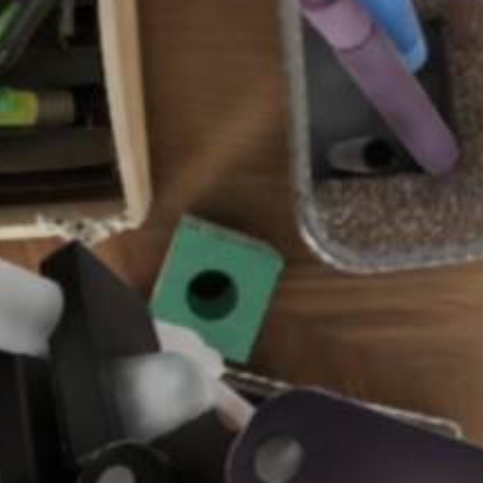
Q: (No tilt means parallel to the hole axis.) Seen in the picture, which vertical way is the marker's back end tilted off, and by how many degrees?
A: Up, 20°

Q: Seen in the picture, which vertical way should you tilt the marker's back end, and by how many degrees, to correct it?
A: Down, 20°

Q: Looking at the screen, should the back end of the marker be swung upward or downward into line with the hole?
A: downward

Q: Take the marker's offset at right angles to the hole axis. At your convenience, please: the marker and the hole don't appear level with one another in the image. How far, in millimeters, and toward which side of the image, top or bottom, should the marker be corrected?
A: Toward the top, 5 mm

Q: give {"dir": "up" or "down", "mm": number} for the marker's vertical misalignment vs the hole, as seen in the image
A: {"dir": "down", "mm": 5}

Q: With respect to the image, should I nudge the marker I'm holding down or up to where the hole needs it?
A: up

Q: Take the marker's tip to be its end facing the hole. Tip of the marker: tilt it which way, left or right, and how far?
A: 23° to the left

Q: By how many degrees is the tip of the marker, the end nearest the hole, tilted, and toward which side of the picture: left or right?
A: 23° to the right

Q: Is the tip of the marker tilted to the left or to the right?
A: The tip is tilted to the right.
